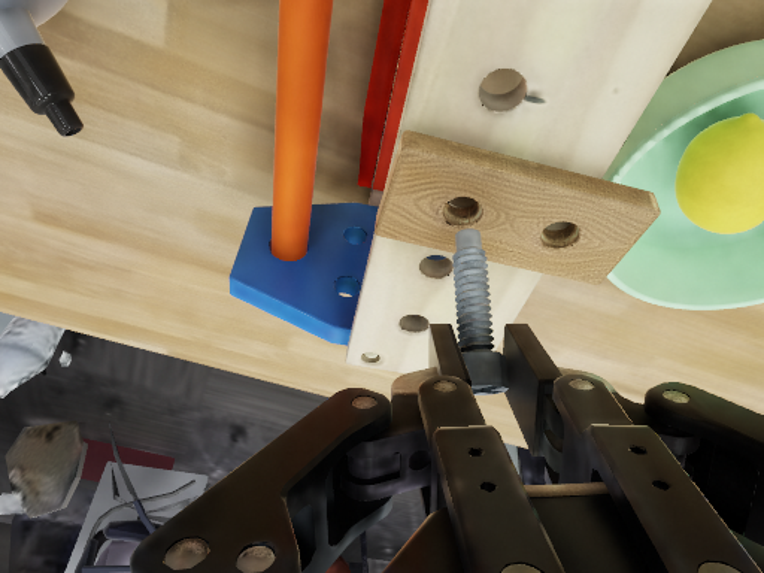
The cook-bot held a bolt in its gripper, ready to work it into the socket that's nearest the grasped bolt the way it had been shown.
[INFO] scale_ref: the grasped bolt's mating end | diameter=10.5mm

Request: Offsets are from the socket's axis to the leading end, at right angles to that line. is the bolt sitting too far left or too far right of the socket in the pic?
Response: too far right
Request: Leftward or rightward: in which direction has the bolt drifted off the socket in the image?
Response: Rightward
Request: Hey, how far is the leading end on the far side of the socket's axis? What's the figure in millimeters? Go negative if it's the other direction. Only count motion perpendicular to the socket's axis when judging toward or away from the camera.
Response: 1.3
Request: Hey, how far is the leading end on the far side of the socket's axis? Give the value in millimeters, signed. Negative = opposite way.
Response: 1.3
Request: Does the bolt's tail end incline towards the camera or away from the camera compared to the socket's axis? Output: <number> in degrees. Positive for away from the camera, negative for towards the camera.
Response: 20
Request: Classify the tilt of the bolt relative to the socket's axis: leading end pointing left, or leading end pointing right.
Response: Left
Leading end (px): (467,233)
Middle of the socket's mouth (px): (462,212)
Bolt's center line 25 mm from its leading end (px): (473,304)
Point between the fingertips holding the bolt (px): (476,354)
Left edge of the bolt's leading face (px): (455,234)
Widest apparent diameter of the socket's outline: 39 px
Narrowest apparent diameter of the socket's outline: 29 px
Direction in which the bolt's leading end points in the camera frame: [-0.01, -0.94, 0.35]
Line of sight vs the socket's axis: 42 degrees
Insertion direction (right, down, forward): [0.08, -0.76, 0.65]
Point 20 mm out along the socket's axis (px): (463,254)
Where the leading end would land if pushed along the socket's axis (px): (467,215)
